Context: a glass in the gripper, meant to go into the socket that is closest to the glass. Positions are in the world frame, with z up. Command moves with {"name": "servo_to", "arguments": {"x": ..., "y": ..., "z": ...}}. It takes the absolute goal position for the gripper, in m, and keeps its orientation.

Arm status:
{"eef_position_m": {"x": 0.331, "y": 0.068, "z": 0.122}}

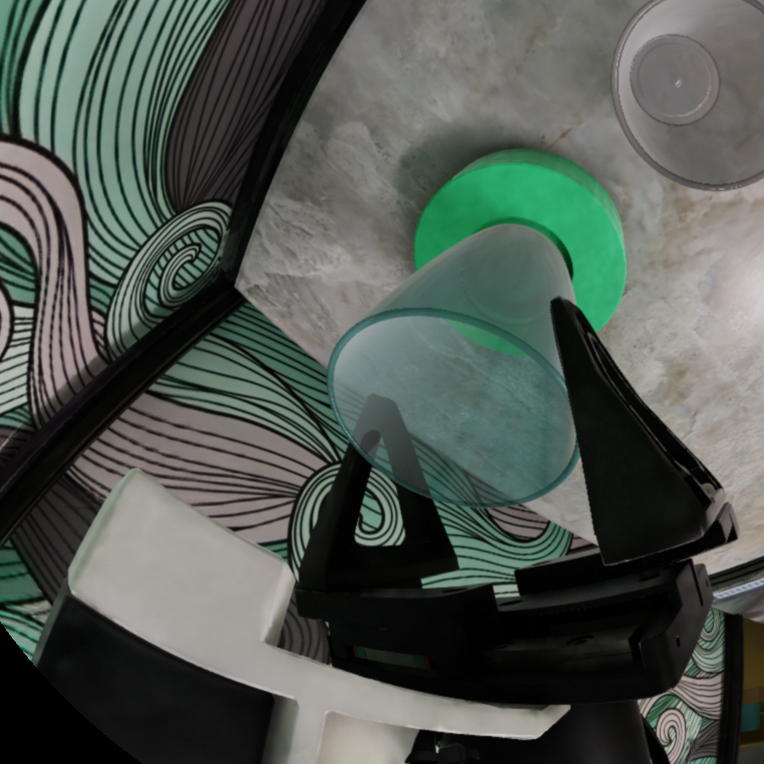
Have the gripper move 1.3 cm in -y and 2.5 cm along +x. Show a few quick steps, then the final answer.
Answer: Now at {"x": 0.331, "y": 0.068, "z": 0.122}
Move by {"x": 0.025, "y": -0.013, "z": 0.000}
x: 0.331 + 0.025 = 0.356
y: 0.068 - 0.013 = 0.055
z: 0.122 + 0.000 = 0.122
So: {"name": "servo_to", "arguments": {"x": 0.356, "y": 0.055, "z": 0.122}}
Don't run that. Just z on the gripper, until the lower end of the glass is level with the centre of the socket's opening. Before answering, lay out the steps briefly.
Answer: Now at {"x": 0.331, "y": 0.068, "z": 0.122}
Move by {"x": 0.000, "y": 0.000, "z": -0.003}
x: 0.331 + 0.000 = 0.331
y: 0.068 + 0.000 = 0.068
z: 0.122 - 0.003 = 0.119
So: {"name": "servo_to", "arguments": {"x": 0.331, "y": 0.068, "z": 0.119}}
